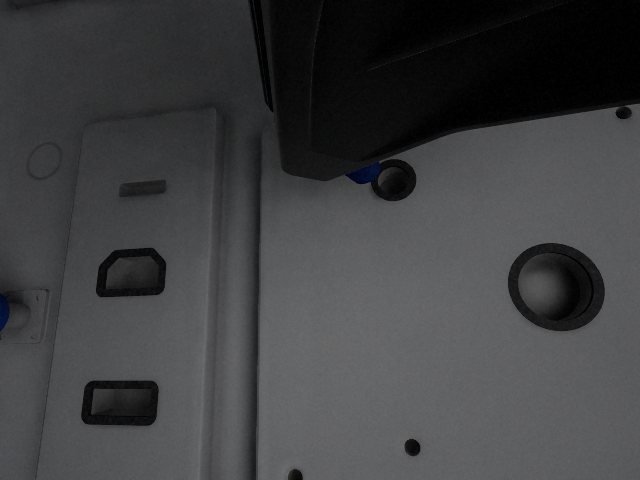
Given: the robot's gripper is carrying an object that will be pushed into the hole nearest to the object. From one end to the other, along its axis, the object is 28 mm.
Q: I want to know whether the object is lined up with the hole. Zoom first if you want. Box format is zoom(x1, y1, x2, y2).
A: zoom(270, 70, 420, 220)
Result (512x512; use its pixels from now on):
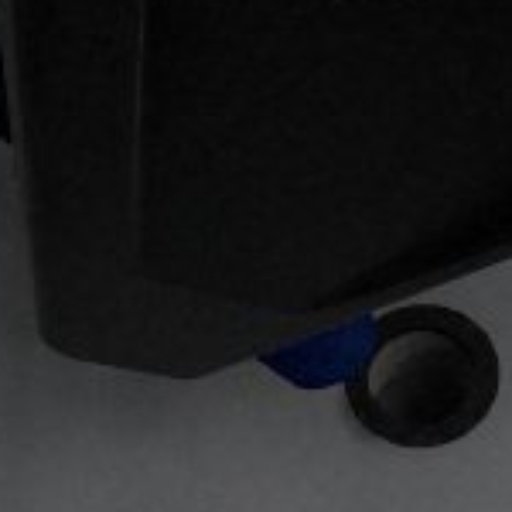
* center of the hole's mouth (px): [421, 375]

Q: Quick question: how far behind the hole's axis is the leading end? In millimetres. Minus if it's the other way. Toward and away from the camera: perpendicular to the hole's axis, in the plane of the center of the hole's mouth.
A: -1.5

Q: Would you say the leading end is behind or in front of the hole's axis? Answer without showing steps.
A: in front
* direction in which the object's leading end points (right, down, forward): [0.45, 0.12, 0.89]

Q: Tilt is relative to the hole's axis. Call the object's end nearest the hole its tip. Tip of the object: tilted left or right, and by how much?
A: Right by 16.3°

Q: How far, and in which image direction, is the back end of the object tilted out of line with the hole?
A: 16.3° to the left
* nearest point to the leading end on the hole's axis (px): [421, 309]
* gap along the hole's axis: 12.9 mm
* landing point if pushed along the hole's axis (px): [333, 400]
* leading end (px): [323, 339]

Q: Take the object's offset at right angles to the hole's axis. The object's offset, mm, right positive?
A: -7.4 mm

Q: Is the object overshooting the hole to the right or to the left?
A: left
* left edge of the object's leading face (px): [272, 349]
